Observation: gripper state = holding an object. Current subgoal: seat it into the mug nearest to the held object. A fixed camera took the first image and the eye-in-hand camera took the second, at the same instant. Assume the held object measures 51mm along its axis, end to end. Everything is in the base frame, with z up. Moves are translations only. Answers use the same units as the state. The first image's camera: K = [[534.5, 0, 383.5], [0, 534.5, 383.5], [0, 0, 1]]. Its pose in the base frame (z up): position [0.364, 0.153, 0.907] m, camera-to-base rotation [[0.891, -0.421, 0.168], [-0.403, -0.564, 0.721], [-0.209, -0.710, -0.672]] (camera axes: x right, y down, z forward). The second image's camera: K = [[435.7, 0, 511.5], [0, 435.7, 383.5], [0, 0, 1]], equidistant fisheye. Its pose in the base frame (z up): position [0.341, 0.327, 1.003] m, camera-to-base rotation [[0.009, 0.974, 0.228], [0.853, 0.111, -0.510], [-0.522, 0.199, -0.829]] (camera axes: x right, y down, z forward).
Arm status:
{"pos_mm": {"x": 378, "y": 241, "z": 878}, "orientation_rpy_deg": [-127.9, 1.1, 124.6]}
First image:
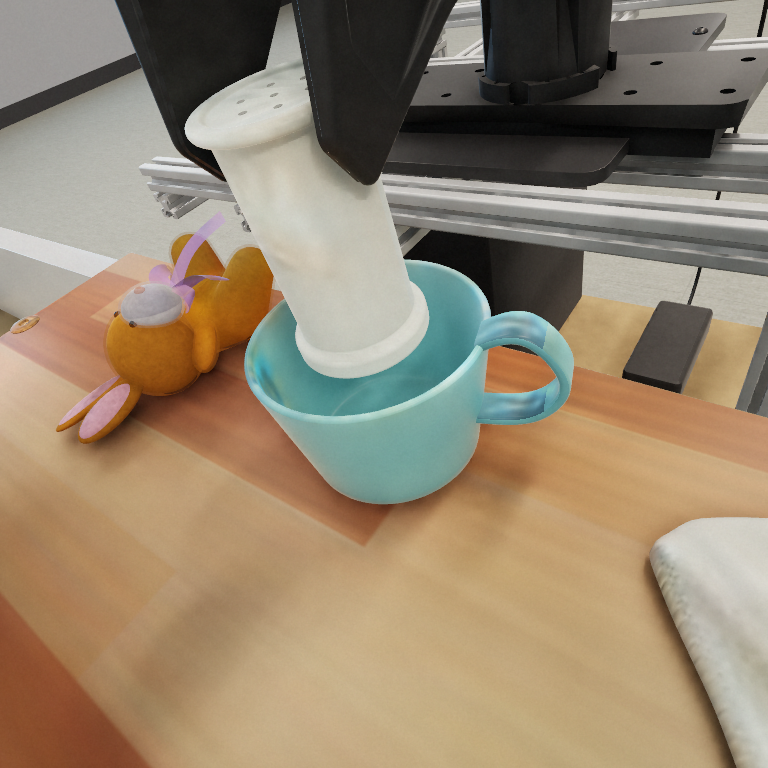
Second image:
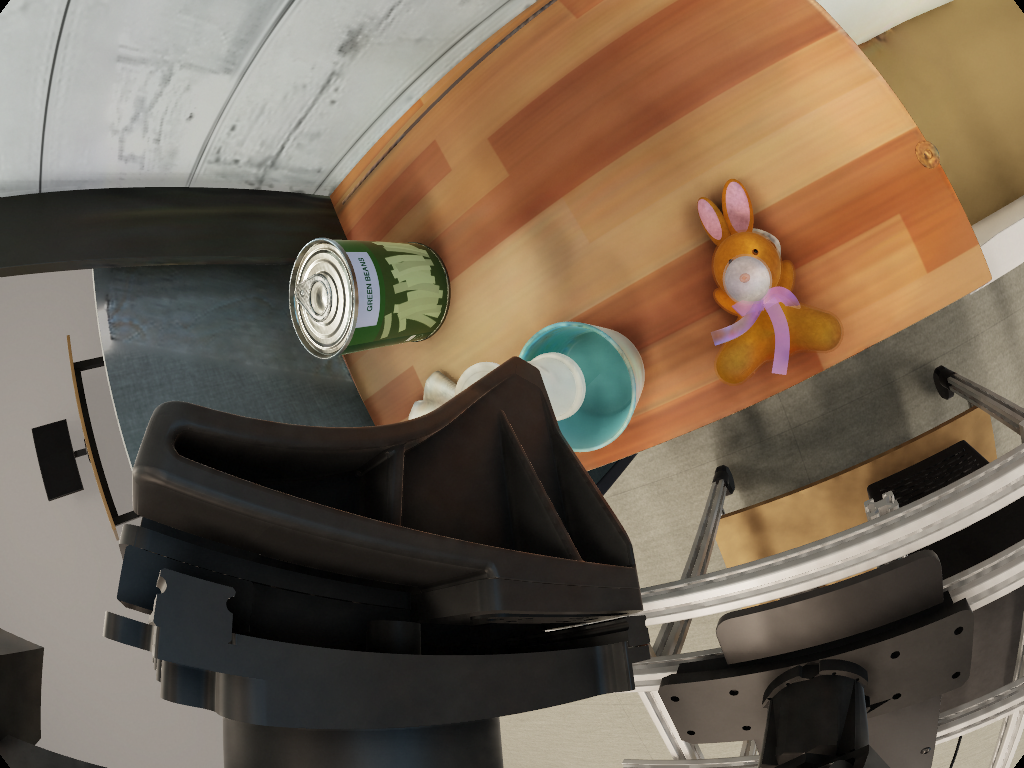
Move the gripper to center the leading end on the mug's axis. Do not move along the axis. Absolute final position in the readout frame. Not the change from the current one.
{"x": 379, "y": 247, "z": 878}
